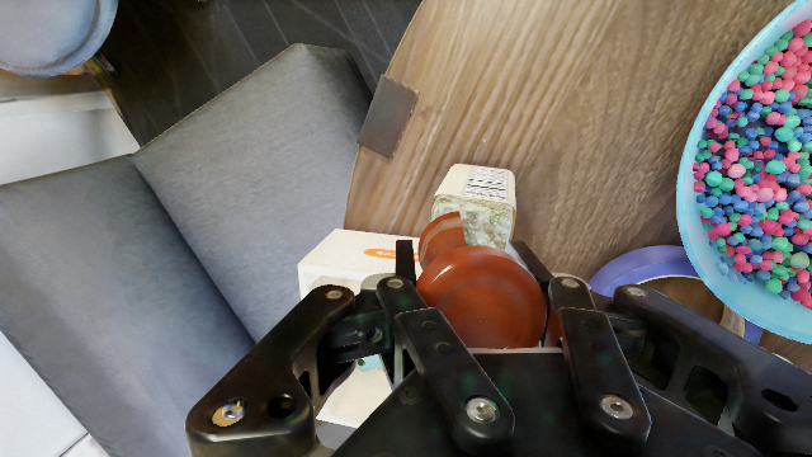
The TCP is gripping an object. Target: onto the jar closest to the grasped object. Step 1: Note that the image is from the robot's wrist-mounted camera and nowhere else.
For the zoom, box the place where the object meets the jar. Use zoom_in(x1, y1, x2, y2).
zoom_in(430, 130, 670, 370)
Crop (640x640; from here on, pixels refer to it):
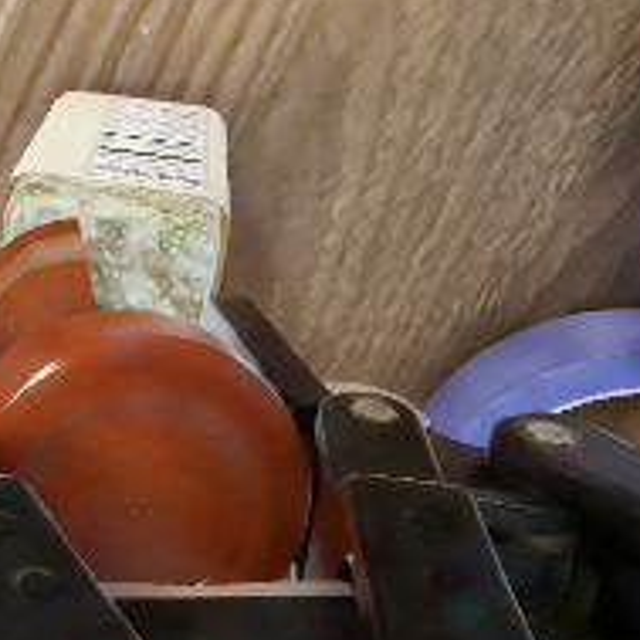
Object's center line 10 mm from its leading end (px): (129,503)
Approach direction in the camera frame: [0.23, -0.37, 0.90]
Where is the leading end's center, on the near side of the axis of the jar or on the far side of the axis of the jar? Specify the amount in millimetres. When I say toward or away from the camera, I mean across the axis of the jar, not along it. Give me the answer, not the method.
Near side, 4 mm
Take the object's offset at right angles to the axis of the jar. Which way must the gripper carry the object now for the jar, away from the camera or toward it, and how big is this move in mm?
Away from the camera, 4 mm.
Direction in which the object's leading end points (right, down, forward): [-0.04, -0.24, 0.97]
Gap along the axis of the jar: 36 mm
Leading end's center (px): (113,469)
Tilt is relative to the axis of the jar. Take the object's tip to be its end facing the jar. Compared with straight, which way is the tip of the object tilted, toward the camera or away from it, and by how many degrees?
Away from the camera, 10.7°
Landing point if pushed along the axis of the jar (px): (131,348)
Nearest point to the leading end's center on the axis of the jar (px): (55,480)
